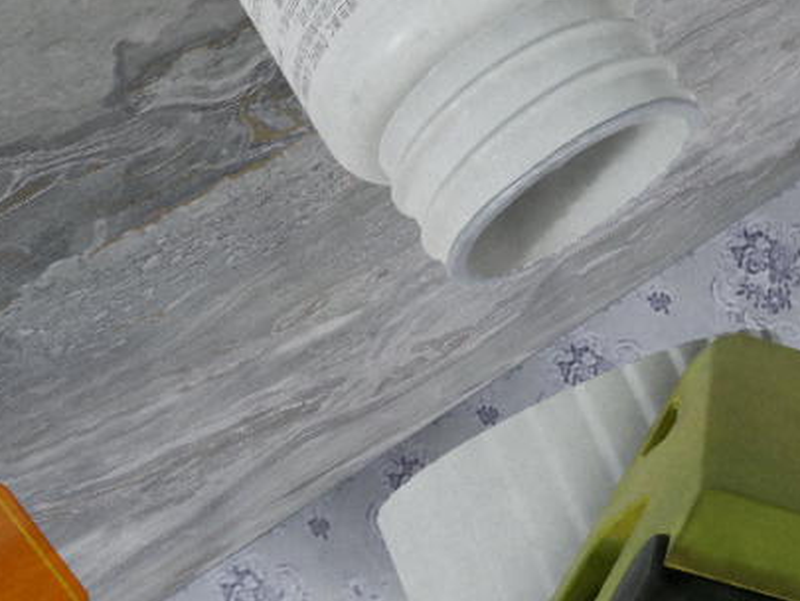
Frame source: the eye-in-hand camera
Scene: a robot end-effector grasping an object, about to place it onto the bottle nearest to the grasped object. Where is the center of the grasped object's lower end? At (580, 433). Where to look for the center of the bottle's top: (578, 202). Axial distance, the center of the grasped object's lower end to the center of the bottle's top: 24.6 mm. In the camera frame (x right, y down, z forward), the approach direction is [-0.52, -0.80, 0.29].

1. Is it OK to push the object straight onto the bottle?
Not yet. Swing the object's tail end 7° right and 4° to the far side, pivoting on its leading end. Shift the object 13.4 mm right and 18.7 mm to the far side. Then push it straight on.
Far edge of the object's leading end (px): (606, 456)
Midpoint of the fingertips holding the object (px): (685, 431)
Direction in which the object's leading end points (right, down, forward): [-0.39, -0.85, 0.36]
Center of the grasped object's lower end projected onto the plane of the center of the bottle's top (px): (448, 227)
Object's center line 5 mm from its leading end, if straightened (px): (609, 478)
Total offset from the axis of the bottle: 23.0 mm
